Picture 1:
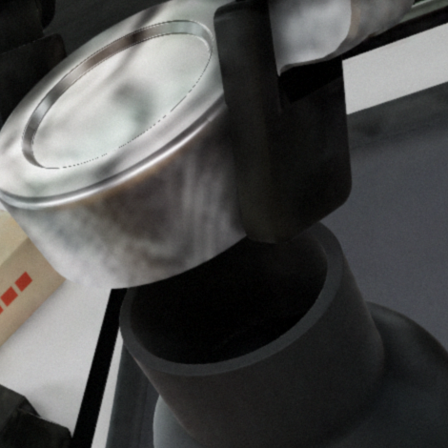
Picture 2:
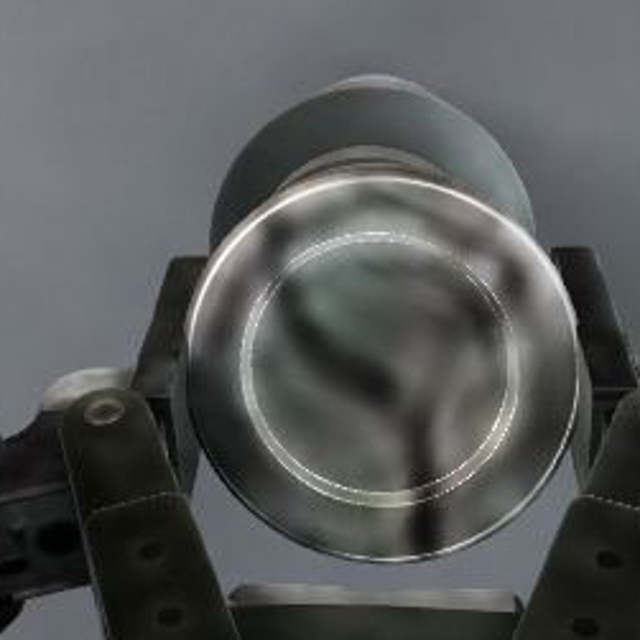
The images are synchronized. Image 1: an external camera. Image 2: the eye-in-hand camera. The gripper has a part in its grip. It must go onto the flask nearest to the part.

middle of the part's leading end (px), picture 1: (165, 182)
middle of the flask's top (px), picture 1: (221, 286)
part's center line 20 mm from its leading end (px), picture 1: (119, 106)
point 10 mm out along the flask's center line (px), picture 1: (203, 254)
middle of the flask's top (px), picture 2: (367, 289)
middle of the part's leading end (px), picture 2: (378, 339)
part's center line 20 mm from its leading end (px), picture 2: (376, 365)
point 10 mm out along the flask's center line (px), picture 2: (366, 300)
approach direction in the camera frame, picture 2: [0.15, -0.09, 0.99]
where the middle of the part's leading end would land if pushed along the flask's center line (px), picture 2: (379, 302)
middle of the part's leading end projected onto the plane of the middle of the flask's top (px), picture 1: (218, 277)
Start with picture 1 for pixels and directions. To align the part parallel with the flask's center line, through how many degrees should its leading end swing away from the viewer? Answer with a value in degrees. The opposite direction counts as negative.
-2
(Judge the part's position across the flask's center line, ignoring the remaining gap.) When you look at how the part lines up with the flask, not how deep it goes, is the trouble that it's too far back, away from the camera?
Yes
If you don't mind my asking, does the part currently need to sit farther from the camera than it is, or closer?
closer
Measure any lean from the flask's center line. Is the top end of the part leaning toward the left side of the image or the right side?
Left side
